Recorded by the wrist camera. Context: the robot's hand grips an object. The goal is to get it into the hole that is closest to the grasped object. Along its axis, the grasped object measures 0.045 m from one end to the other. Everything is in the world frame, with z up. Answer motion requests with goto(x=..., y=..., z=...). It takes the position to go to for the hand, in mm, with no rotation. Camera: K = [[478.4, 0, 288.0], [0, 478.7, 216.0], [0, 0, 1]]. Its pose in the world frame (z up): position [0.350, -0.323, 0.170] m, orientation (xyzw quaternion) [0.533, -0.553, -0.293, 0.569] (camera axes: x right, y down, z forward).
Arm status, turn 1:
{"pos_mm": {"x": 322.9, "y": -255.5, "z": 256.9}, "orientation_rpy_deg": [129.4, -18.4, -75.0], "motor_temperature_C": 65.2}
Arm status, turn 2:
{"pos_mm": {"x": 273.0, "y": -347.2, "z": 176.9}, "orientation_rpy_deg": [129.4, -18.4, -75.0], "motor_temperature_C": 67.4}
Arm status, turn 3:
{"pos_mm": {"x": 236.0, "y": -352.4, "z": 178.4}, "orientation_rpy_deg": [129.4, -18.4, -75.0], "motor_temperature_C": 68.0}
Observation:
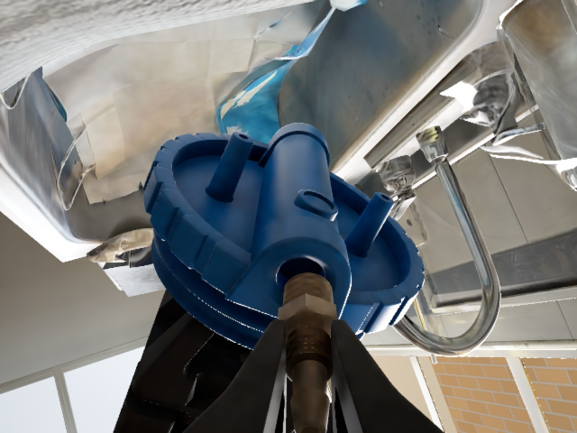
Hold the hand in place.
goto(x=236.0, y=-352.4, z=178.4)

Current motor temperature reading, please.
68.0 C
